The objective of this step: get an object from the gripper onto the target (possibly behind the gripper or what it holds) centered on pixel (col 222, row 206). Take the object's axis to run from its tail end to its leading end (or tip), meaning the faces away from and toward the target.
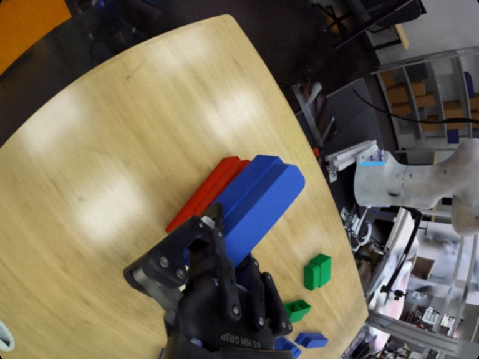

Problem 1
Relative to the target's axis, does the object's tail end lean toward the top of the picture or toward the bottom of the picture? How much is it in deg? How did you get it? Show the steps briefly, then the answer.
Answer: Leading end at (226, 207)
50 mm back along its center line: (249, 224)
If it were straight, that would be at (254, 216)
The difference has a component of 8.9 px toward the bottom of the picture
At about 1.21 px/mm, that's 8.9 / 1.21 = 7.4 mm
Its tail end leans asin(7.4 / 50) = 9° that way, so its leading end points toward the top of the picture
Final answer: Down, 9 degrees
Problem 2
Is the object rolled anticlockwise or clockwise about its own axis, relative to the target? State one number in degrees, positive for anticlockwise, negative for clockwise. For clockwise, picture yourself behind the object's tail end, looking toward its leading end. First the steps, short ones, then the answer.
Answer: Across its leading end, its midline runs from (185, 251) to (266, 164)
Matched to the target, that would run from (187, 252) to (265, 163)
So it's rolled about 1° clockwise
Final answer: -1
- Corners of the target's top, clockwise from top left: (246, 156), (261, 173), (197, 258), (176, 244)
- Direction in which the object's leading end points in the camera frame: [-0.42, -0.15, 0.89]
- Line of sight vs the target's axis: 28 degrees
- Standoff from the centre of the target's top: 10.9 mm
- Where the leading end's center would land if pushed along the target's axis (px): (222, 205)
